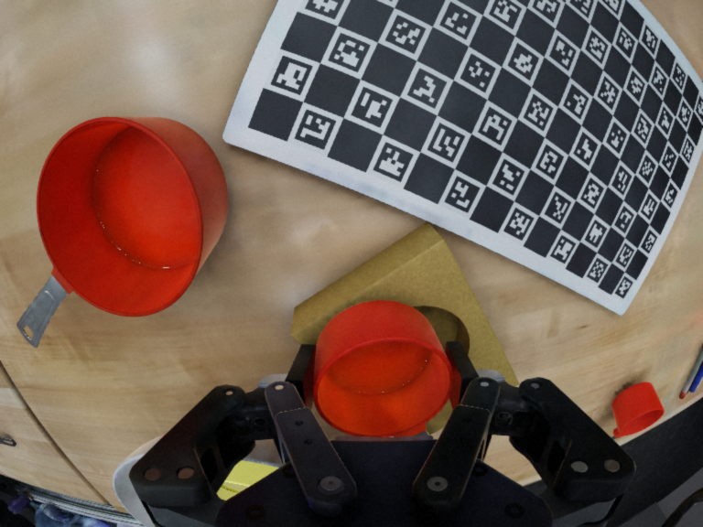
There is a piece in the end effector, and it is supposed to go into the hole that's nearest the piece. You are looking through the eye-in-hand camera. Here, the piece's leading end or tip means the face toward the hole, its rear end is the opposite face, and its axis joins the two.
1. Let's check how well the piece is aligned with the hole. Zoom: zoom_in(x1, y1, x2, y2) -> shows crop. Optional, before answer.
zoom_in(160, 150, 480, 470)
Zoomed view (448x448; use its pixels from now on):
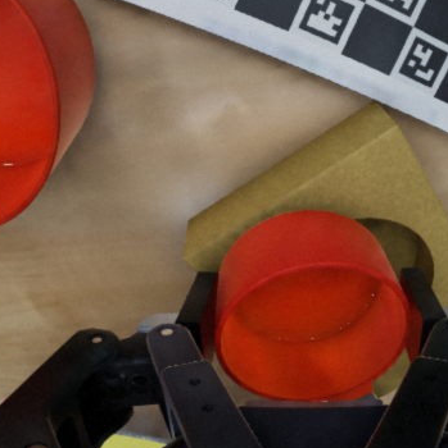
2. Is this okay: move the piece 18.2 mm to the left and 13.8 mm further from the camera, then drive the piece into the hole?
No. That move goes the wrong way. Shift the piece 18.2 mm to the right and 13.8 mm further from the camera. Then slide it straight in.
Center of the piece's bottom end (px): (302,279)
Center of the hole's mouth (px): (356,289)
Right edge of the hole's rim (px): (434,264)
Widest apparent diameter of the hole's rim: 165 px
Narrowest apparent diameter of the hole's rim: 123 px
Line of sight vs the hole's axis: 41.3°
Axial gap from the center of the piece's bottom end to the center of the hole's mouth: 2.0 mm
